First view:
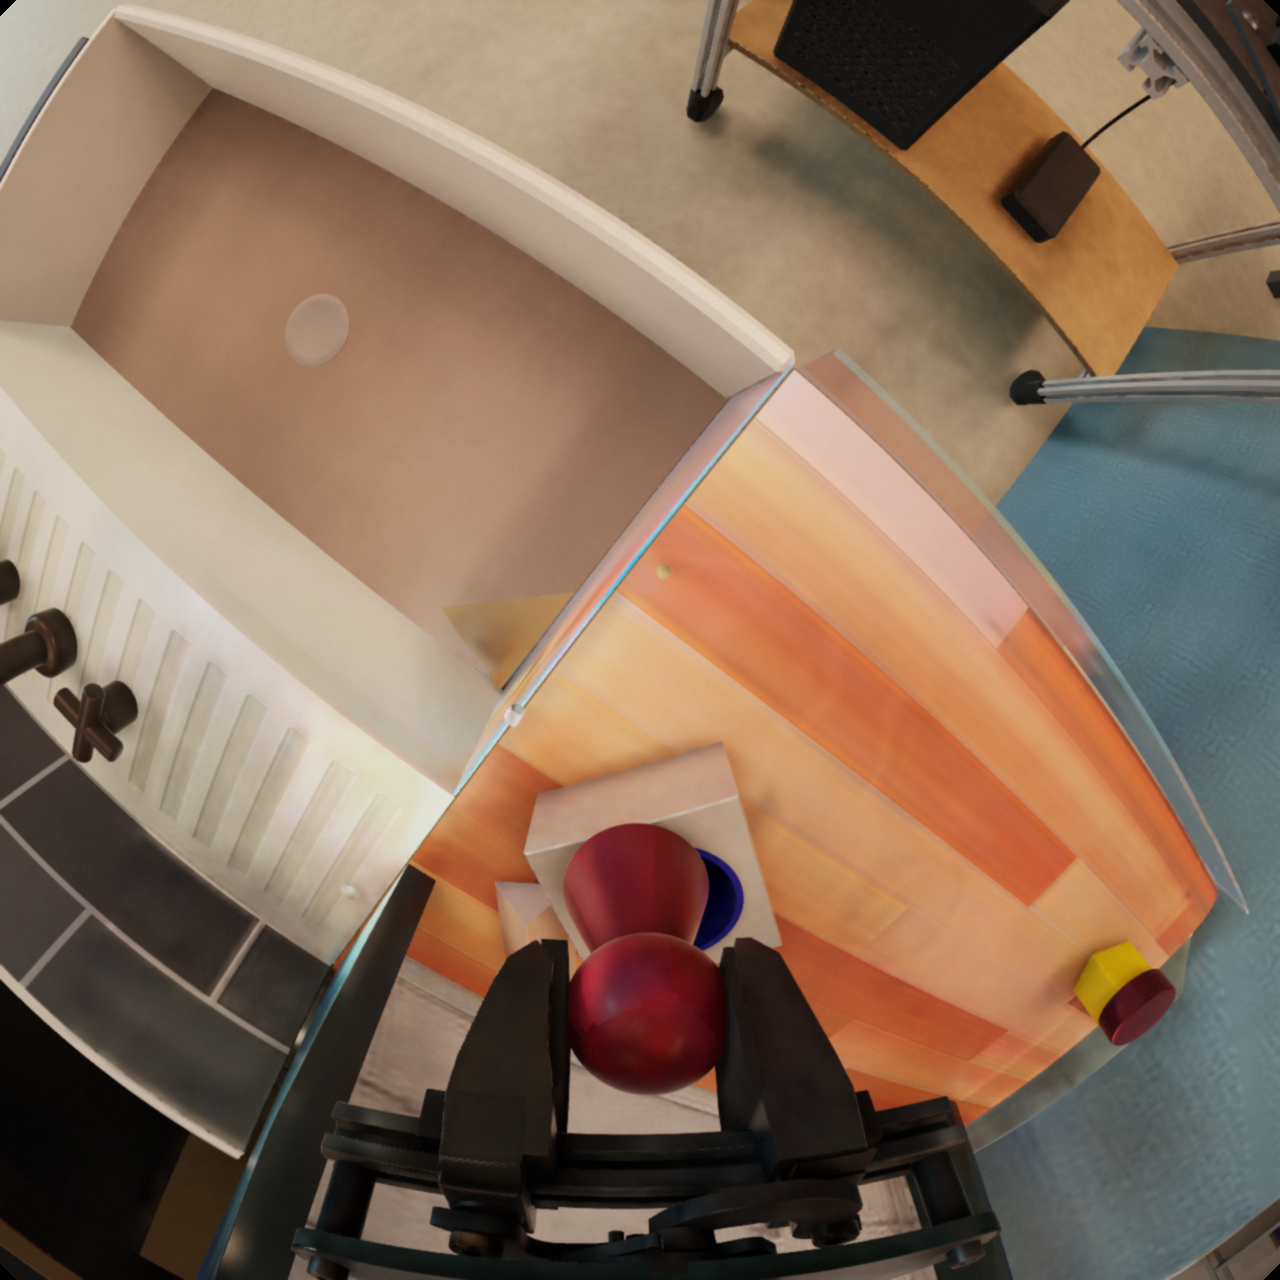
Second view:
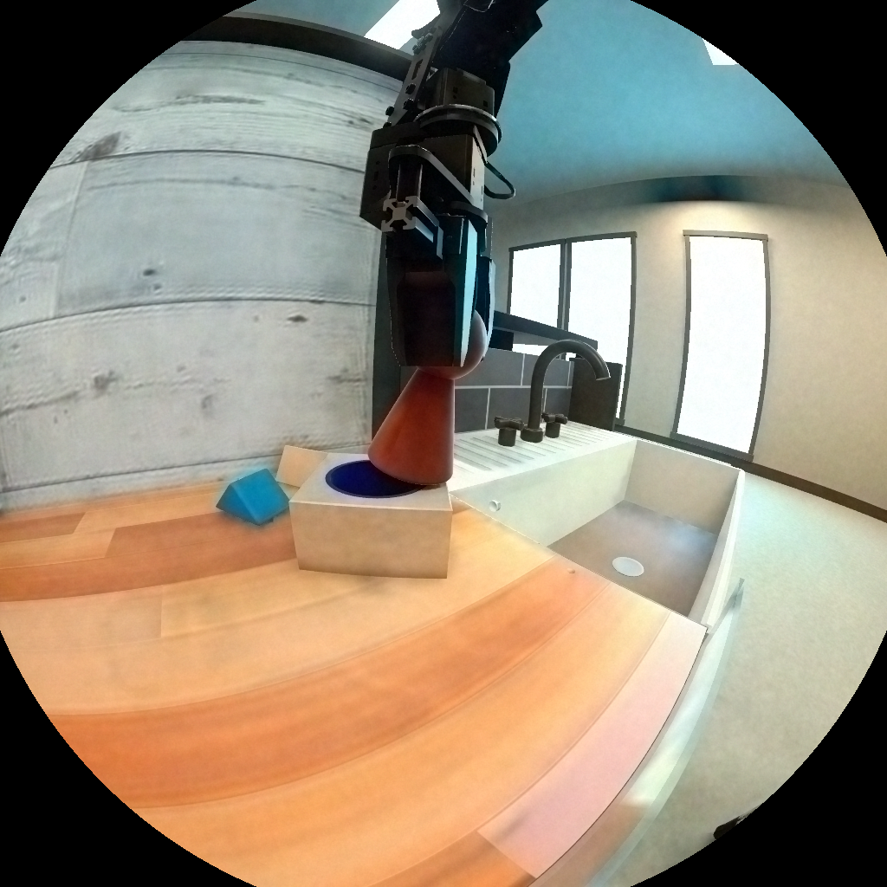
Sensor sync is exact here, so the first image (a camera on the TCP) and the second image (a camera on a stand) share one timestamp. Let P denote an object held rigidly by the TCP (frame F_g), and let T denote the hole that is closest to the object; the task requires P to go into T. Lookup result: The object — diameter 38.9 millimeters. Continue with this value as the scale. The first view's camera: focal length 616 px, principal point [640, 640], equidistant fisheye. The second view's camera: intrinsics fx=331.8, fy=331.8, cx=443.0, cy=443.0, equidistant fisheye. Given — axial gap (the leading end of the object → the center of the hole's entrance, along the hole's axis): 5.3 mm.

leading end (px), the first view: [635, 888]
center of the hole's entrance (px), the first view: [664, 906]
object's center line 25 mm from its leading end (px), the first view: [639, 934]
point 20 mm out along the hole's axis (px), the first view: [668, 956]
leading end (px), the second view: [409, 462]
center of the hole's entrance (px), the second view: [377, 476]
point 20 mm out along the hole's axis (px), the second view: [377, 431]
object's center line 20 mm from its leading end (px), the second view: [422, 421]
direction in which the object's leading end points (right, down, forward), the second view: [-0.29, 0.90, 0.33]
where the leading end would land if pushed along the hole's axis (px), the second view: [409, 474]
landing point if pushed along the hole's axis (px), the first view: [635, 875]
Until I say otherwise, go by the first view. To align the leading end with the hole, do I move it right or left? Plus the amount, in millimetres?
8 mm right
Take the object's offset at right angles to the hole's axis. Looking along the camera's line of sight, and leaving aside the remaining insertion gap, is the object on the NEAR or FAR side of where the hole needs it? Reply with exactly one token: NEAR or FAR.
NEAR
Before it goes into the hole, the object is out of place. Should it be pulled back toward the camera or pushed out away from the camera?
Pushed out
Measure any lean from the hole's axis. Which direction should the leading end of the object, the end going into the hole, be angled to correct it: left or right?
right
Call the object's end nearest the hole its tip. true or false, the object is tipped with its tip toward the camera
false
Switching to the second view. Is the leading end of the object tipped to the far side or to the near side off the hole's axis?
far side
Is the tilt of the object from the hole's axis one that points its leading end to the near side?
no
